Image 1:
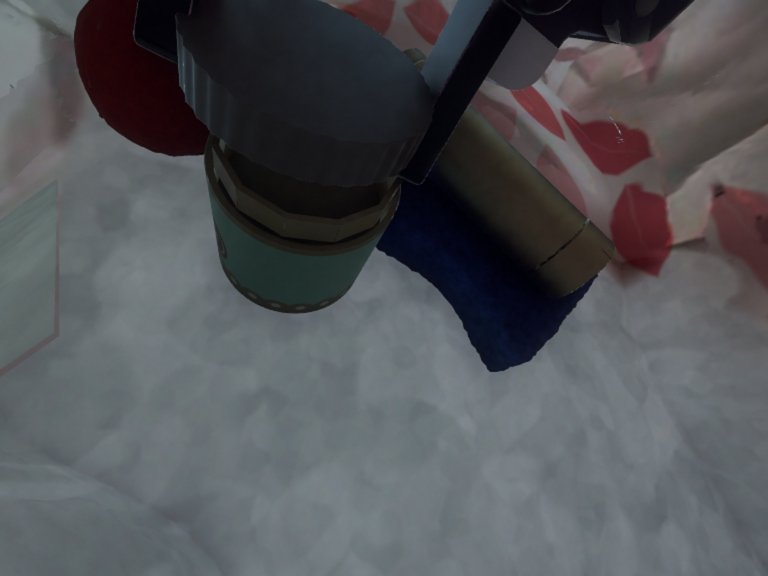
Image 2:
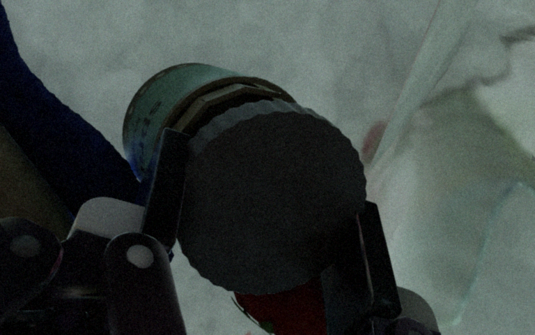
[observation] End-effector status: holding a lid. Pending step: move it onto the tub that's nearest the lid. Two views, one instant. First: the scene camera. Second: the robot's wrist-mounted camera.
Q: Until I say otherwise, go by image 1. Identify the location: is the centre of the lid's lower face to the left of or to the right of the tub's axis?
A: left
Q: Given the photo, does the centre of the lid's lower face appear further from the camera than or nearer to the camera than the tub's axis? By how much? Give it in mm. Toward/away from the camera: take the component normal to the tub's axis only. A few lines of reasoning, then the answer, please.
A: Image 1: leading end at (310, 102), tub at (315, 143)
Image 2: leading end at (263, 192), tub at (249, 167)
Let g be the gap along the axis, d the offset away from image 1's camera, and s the offset to the right in image 1
s ≈ -2.6 mm
In image 1 it looks 7.7 mm out along the axis: 0.7 g + 0.71 d + 0.01 s = 7.7
In image 2 it looks 3.4 mm across the axis (down is positive): 0.97 d + 0.25 s = 3.4
Solving: g = 6.8 mm, d = 4.2 mm
=> further, 4.2 mm
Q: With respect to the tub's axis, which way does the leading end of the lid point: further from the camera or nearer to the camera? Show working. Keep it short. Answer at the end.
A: Leading end at (310, 102)
10 mm back along its center line: (321, 55)
If it were straight, that would be at (317, 58)
The difference has a component of 5.8 px further from the camera
At about 3.48 px/mm, that's 5.8 / 3.48 = 1.7 mm
Its rear end leans asin(1.7 / 10) = 10° that way, so its leading end points nearer to the camera
=> nearer
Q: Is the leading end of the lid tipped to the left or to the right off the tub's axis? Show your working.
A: Leading end at (310, 102)
10 mm back along its center line: (321, 55)
If it were straight, that would be at (317, 58)
The difference has a component of 3.4 px to the right
At about 5.56 px/mm, that's 3.4 / 5.56 = 0.6 mm
Its rear end leans asin(0.6 / 10) = 3° that way, so its leading end points to the left
=> left
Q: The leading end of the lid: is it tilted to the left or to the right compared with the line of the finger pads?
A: right
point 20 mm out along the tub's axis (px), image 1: (332, 62)
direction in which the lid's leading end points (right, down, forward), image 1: [-0.37, 0.52, 0.77]
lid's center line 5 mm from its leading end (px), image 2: (269, 200)
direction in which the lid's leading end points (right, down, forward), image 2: [-0.30, -0.37, 0.88]
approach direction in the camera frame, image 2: [-0.41, -0.23, 0.88]
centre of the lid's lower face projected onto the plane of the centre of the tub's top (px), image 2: (252, 185)
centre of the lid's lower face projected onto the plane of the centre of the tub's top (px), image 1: (306, 127)
